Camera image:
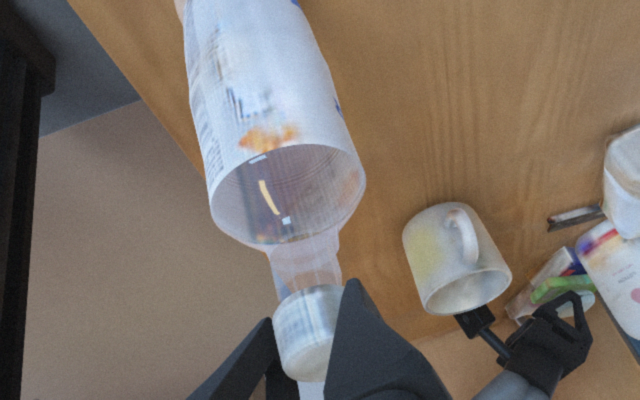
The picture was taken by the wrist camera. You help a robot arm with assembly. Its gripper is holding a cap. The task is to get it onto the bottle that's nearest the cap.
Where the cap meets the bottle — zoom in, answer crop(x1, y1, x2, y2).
crop(200, 220, 380, 400)
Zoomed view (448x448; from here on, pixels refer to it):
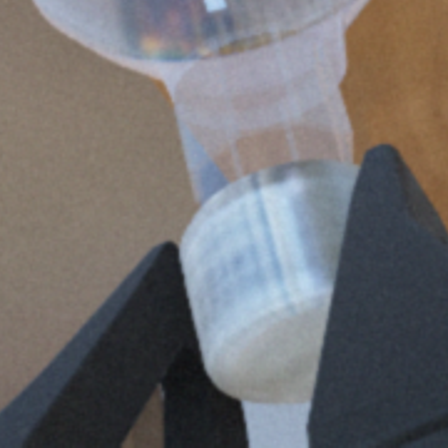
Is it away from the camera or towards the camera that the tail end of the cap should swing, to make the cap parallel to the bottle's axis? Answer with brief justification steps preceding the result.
If it were straight, the cap would be seen about 65° from end-on
It's seen about 58° from end-on
Its tail end leans 65 - 58 = 7° towards the camera, so its leading end points away from the camera
Answer: away
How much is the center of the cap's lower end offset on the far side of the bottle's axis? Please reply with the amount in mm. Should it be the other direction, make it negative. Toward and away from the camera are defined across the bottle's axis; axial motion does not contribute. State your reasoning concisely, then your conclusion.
Leading end at (287, 219), bottle at (272, 167)
Gap along the axis ≈ 8.7 mm
Pushed straight on, it lands at (272, 161)
Its miss has a component of 5.5 px towards the camera
Scale that way ≈ 3.46 px/mm
Offset = 5.5 / 3.46 = 1.6 mm
Answer: -1.6
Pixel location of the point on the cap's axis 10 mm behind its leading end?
(305, 285)
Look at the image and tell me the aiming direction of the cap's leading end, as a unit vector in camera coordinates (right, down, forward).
[-0.23, -0.70, 0.67]
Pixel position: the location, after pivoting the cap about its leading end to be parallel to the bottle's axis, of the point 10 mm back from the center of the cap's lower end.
(306, 289)
